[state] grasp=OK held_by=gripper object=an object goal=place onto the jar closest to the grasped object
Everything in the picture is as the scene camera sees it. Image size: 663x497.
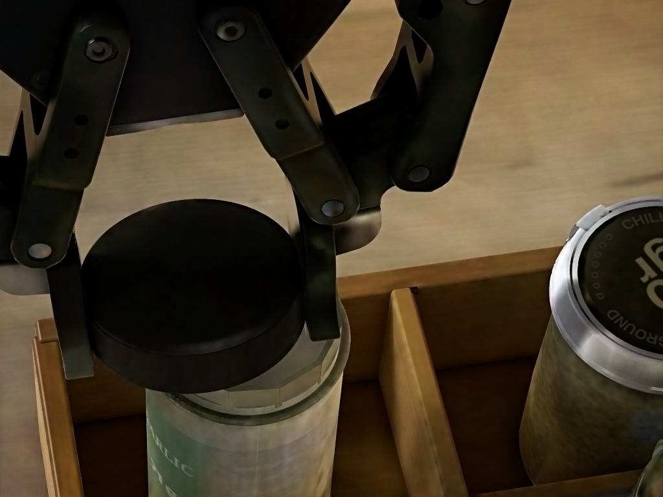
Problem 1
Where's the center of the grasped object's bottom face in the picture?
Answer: (195, 312)

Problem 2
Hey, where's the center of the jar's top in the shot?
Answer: (246, 309)

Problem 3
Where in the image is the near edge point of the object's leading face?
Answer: (190, 394)

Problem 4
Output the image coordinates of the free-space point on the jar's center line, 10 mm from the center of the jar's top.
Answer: (247, 285)

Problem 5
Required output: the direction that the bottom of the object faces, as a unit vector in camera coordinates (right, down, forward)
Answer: [0.04, 0.72, 0.69]

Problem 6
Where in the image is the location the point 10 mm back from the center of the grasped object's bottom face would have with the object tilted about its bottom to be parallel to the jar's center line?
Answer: (195, 287)

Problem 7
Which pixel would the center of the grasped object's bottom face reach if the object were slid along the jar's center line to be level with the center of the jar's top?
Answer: (195, 326)

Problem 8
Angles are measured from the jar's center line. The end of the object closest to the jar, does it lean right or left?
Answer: It leans right.

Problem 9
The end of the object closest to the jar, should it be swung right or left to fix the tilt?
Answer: It should be swung left.

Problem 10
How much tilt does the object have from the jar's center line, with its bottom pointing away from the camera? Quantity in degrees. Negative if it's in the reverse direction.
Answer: -11.2

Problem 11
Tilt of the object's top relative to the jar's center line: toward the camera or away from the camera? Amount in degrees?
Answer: 11.2 degrees away

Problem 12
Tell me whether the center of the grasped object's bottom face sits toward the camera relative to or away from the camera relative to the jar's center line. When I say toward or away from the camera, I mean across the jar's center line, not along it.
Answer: toward

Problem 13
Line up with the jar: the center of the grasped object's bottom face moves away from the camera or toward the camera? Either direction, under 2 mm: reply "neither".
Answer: away
